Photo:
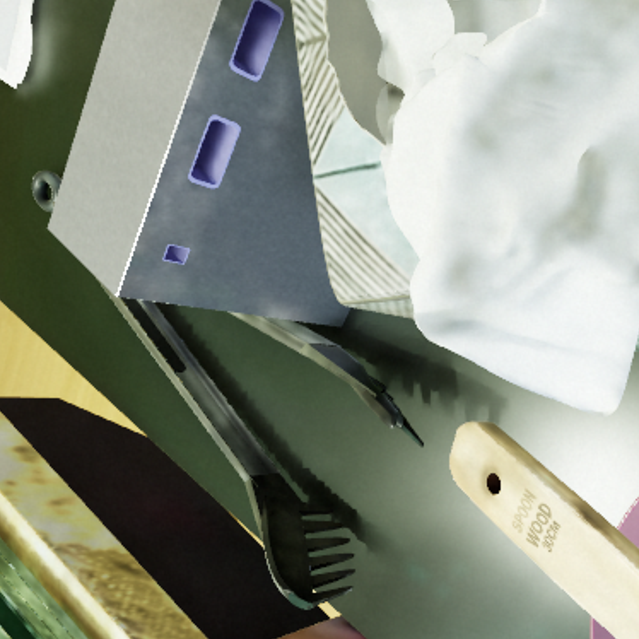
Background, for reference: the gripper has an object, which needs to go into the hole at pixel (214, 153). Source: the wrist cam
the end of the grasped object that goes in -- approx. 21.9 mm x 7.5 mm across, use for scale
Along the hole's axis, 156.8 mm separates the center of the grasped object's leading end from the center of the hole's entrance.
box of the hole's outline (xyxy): [189, 117, 239, 186]
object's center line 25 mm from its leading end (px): [512, 488]
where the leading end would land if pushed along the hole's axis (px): [142, 145]

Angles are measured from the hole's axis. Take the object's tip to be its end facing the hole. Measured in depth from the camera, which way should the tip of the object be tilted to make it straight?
Toward the camera

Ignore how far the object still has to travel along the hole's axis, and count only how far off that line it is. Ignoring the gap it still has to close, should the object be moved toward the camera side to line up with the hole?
No

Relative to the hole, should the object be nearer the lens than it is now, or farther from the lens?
Farther

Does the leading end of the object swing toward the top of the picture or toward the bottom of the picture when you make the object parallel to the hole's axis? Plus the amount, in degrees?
1° up

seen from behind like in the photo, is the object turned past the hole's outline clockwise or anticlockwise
anticlockwise

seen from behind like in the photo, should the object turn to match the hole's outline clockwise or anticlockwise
clockwise
